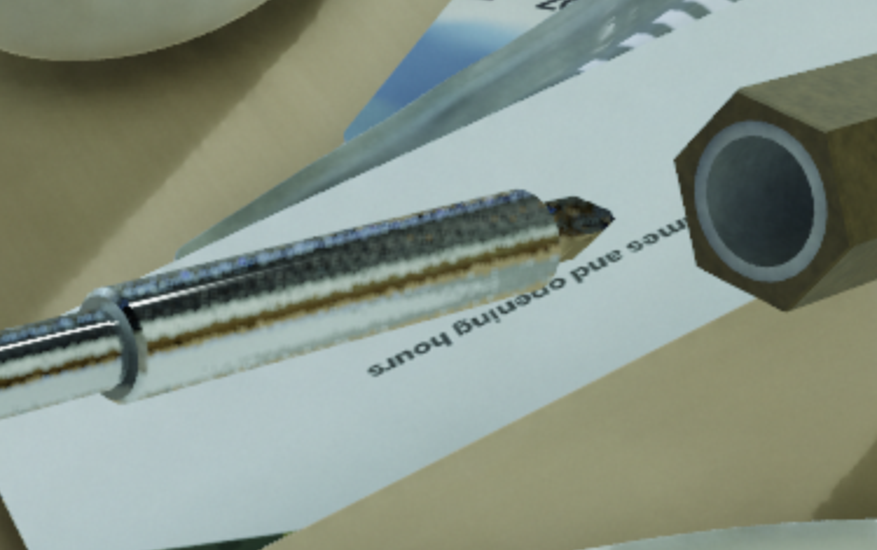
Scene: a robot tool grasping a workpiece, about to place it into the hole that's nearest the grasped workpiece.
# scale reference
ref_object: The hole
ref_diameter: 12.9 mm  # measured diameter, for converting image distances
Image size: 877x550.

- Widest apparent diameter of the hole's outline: 133 px
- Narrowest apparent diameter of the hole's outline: 104 px
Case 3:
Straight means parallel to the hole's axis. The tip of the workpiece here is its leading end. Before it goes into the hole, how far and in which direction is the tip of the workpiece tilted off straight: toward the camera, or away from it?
3° toward the camera
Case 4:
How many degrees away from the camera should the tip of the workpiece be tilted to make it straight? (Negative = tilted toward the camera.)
3°
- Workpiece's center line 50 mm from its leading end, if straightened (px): [211, 335]
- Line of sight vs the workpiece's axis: 45 degrees
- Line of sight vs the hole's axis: 38 degrees
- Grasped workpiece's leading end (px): [611, 217]
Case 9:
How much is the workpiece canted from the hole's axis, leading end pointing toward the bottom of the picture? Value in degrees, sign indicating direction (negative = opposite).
1
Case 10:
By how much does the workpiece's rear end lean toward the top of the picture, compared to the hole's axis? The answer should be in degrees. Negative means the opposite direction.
1
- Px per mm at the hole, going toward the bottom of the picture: 10.3
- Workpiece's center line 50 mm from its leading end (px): [185, 327]
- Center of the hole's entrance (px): [759, 201]
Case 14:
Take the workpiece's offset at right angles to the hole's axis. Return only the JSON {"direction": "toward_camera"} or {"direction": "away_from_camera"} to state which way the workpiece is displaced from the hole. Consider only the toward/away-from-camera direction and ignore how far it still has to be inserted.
{"direction": "away_from_camera"}
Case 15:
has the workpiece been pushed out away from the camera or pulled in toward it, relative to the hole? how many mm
pushed out away from the camera, 4 mm
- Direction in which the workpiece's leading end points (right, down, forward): [0.72, -0.19, 0.67]
